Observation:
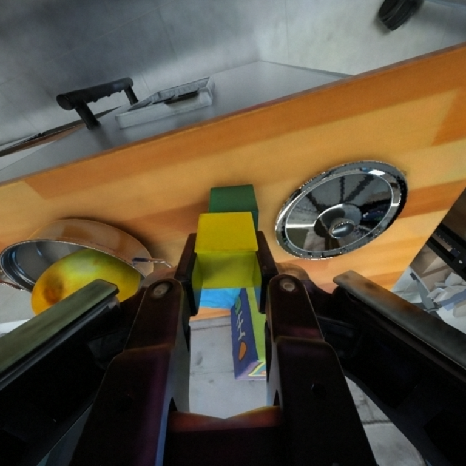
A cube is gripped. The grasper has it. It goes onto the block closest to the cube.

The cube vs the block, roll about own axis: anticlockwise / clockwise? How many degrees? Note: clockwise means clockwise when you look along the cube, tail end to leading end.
3 degrees clockwise
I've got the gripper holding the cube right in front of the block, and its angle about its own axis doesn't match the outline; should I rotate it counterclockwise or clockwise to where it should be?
Rotate it 3° counterclockwise.
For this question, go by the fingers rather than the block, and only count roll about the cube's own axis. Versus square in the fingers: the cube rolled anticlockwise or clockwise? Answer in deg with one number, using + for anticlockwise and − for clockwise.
0
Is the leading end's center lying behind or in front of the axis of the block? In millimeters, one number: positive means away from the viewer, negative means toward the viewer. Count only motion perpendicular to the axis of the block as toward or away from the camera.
-0.9
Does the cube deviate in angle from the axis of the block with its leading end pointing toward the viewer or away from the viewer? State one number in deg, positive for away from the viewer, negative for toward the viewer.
1
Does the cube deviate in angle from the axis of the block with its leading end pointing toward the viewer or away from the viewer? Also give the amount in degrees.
1 degree away
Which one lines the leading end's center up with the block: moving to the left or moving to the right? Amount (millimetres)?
5.0 mm right
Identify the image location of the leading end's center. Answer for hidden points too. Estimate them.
[226, 232]
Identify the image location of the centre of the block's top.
[234, 231]
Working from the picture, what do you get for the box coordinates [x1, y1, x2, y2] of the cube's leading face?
[199, 211, 251, 250]
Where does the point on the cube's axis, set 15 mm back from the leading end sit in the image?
[227, 251]
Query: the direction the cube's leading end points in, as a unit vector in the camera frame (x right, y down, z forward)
[-0.04, -0.68, 0.73]
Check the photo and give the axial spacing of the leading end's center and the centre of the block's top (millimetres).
1.5
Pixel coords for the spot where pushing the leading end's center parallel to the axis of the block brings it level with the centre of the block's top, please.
[226, 230]
